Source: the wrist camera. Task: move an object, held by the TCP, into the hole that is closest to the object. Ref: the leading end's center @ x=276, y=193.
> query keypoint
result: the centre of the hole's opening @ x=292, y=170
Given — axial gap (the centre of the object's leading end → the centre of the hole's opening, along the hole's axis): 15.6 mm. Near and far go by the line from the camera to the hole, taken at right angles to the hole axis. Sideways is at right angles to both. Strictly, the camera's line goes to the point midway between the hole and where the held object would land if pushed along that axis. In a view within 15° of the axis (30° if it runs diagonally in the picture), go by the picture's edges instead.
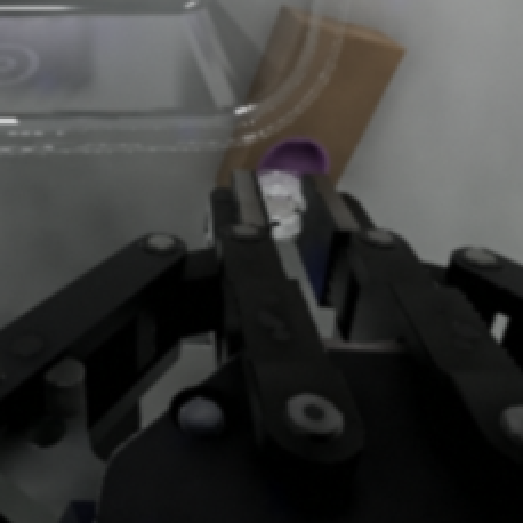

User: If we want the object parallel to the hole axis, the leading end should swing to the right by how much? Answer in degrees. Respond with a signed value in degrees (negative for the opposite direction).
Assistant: -12
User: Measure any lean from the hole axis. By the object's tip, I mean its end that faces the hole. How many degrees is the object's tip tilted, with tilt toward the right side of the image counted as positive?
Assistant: 12°
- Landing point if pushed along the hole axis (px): x=263, y=167
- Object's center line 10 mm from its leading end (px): x=277, y=213
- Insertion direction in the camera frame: [-0.07, -0.53, 0.84]
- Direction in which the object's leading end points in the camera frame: [0.14, -0.58, 0.80]
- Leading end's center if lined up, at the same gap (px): x=307, y=196
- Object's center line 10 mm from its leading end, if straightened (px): x=285, y=212
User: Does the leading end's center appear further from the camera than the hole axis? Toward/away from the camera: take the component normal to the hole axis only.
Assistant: No
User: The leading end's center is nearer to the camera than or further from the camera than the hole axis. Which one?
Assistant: Nearer
